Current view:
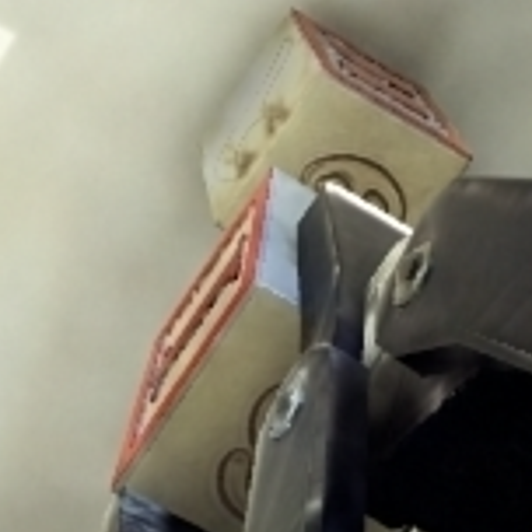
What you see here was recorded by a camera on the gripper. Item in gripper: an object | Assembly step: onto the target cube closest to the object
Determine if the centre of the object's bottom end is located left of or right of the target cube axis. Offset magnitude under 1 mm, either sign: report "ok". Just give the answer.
Left
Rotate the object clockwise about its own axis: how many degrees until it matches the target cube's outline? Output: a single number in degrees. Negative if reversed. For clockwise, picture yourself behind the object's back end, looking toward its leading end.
1
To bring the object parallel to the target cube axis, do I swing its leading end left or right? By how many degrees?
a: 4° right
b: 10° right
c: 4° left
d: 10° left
d
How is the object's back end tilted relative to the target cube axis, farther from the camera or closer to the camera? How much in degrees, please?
5° closer
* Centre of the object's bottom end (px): [310, 313]
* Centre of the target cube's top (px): [347, 191]
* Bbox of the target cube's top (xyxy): [213, 66, 477, 310]
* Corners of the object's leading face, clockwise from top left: [272, 163], [471, 285], [345, 456], [149, 341]
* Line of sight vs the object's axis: 29°
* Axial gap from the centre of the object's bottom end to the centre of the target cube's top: 33.0 mm
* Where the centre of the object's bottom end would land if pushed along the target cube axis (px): [275, 200]
